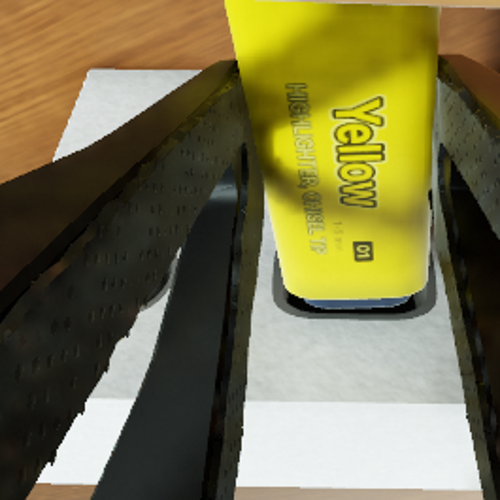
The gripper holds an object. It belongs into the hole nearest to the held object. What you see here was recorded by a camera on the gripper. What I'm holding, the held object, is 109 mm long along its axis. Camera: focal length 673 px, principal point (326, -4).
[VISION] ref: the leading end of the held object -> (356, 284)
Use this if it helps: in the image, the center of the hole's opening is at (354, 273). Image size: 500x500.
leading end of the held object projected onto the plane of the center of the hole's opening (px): (356, 289)
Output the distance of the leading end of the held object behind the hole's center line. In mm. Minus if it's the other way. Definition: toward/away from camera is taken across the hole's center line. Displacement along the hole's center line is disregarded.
-3.0
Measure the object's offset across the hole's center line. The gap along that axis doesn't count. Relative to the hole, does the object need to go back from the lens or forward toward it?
Back from the lens, 3.0 mm.
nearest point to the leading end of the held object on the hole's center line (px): (354, 268)
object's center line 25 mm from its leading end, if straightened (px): (362, 200)
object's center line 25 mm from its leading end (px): (350, 199)
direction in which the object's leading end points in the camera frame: [0.07, 0.78, 0.62]
